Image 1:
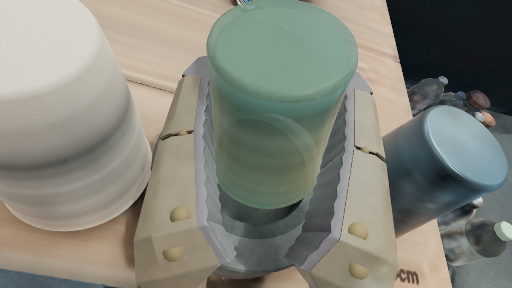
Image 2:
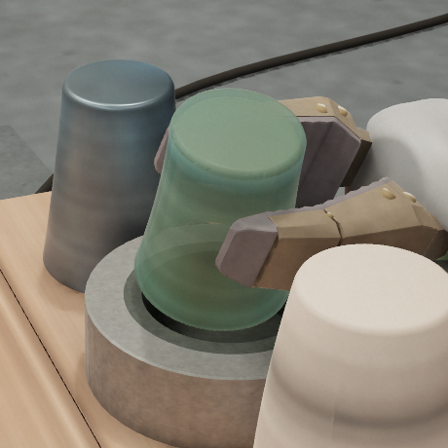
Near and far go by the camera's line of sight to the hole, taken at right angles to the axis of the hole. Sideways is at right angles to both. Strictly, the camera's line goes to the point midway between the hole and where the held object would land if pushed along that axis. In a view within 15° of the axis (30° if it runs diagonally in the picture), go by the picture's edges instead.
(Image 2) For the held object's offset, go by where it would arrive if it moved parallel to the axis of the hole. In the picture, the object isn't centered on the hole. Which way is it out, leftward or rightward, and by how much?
Leftward, 6.0 mm
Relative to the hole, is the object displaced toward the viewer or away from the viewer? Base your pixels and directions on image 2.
Away from the viewer
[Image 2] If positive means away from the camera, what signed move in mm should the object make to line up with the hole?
-2.1 mm
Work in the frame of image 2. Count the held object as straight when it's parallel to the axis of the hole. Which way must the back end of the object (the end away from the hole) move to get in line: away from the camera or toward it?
Away from the camera
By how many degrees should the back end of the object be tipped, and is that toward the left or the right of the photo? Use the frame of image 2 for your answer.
6°, toward the left.
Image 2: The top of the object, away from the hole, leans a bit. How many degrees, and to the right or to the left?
6° to the right
